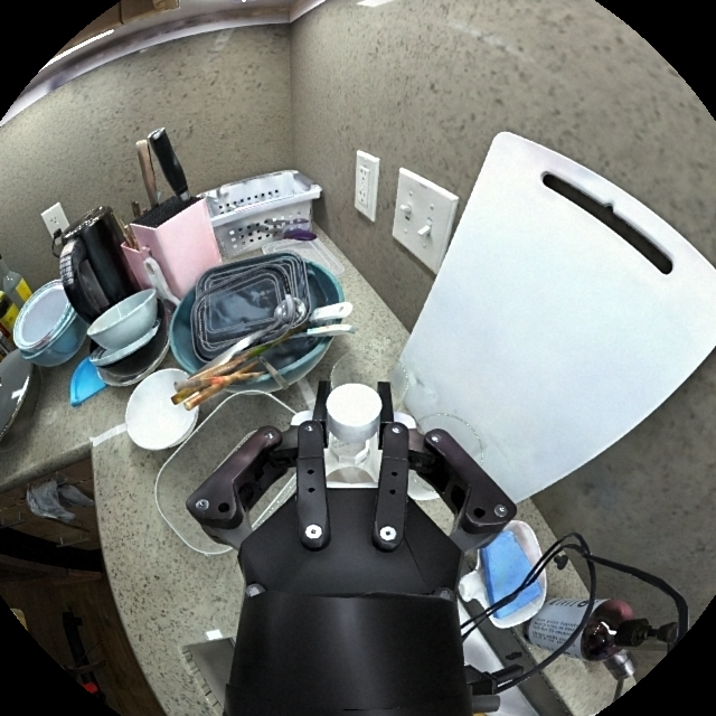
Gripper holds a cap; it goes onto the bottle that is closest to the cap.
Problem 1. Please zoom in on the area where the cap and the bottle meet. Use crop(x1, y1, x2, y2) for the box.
crop(300, 380, 420, 500)
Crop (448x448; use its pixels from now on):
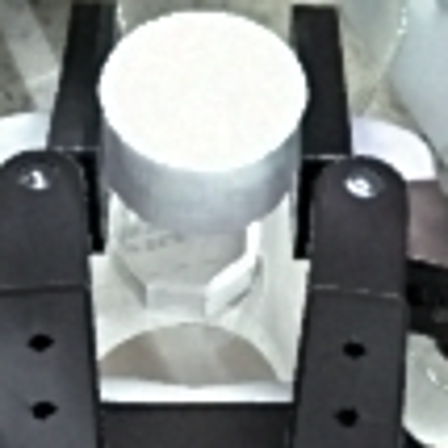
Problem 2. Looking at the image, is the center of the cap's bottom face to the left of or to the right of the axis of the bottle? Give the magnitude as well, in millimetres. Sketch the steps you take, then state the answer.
Leading end at (200, 153), bottle at (186, 223)
Gap along the axis ≈ 10.9 mm
Pushed straight on, it lands at (199, 181)
Its miss has a component of 11.4 px right
Scale that way ≈ 6.19 px/mm
Offset = 11.4 / 6.19 = 1.8 mm
So: 1.8 mm right
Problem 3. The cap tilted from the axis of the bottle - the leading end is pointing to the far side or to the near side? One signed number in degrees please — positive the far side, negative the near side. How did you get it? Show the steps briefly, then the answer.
If it were straight, the cap would be seen about 25° from end-on
It's seen about 35° from end-on
Its top leans 35 - 25 = 10° to the far side, so its leading end points to the near side
So: -10
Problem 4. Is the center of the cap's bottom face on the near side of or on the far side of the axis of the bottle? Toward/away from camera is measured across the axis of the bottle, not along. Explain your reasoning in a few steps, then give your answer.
Leading end at (200, 153), bottle at (186, 223)
Gap along the axis ≈ 10.9 mm
Pushed straight on, it lands at (199, 181)
Its miss has a component of 43.1 px to the far side
Scale that way ≈ 5.66 px/mm
Offset = 43.1 / 5.66 = 7.6 mm
So: far side
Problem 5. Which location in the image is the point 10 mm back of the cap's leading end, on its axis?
(202, 114)
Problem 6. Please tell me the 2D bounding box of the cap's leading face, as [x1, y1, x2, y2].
[103, 78, 298, 237]
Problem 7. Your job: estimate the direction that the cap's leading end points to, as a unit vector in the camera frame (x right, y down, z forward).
[-0.03, 0.74, 0.67]
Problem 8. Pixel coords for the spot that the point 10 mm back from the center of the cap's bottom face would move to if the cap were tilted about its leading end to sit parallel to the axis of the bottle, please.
(202, 125)
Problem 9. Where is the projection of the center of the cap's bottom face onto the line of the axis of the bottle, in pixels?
(186, 198)
